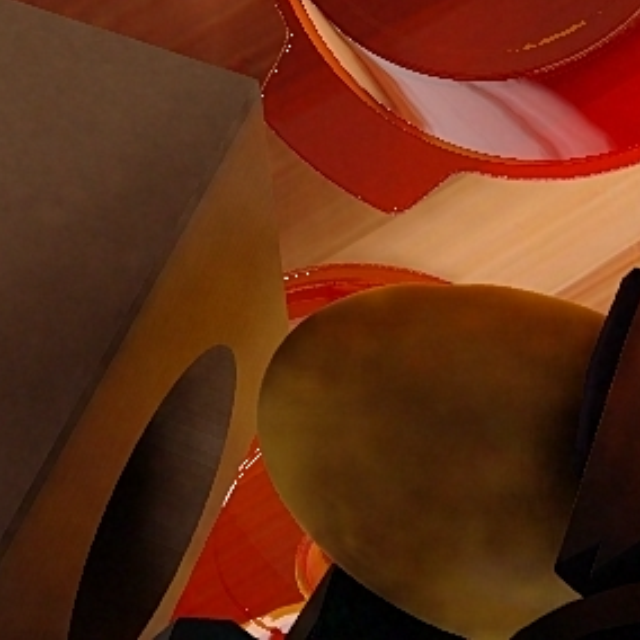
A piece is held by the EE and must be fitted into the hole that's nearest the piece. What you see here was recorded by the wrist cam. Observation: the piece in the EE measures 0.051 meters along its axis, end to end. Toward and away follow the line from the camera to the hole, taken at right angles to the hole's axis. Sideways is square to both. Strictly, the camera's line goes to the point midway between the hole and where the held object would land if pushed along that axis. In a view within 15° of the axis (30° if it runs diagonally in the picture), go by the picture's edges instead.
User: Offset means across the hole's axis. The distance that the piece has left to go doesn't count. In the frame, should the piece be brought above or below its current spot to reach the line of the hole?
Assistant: Below
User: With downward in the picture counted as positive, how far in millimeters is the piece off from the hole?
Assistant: -16.0 mm
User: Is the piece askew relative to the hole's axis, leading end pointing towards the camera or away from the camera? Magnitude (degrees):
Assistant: 3 degrees away
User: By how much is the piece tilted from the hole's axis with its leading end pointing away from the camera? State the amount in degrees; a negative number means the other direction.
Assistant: 3
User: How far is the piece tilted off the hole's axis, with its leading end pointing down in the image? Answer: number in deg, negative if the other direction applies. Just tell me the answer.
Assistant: 1
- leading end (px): (268, 376)
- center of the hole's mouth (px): (159, 512)
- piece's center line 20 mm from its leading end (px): (453, 441)
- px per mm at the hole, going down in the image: 10.7
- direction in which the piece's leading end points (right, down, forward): [-0.94, -0.27, 0.22]
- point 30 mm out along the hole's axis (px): (442, 626)
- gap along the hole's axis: 5.4 mm
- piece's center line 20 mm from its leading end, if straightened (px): (453, 445)
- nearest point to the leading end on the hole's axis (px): (208, 532)
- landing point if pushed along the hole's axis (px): (220, 358)
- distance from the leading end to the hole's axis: 16.1 mm
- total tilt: 3 degrees
